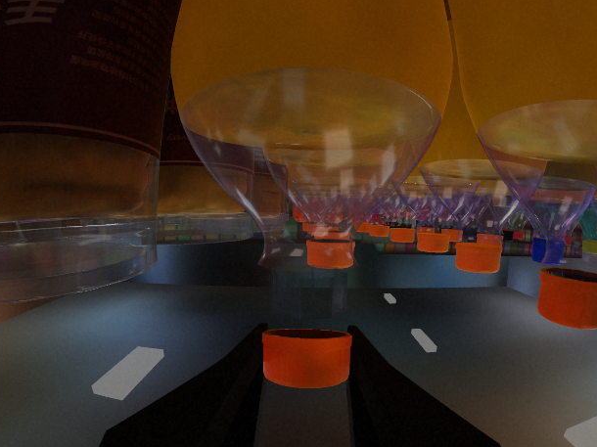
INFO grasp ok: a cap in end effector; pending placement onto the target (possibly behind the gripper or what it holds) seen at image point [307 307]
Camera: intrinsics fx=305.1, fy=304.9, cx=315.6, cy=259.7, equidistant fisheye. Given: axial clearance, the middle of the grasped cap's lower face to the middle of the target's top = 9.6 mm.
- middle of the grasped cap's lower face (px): (307, 333)
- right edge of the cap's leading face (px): (352, 334)
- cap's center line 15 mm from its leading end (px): (306, 374)
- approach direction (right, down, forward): [0.02, -0.99, -0.15]
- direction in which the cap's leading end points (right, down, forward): [0.03, -0.99, 0.13]
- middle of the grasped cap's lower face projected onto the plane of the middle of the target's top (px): (307, 307)
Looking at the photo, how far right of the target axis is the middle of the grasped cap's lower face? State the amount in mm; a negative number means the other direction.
0.0
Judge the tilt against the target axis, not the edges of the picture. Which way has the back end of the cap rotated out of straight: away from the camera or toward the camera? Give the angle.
Toward the camera, 16°
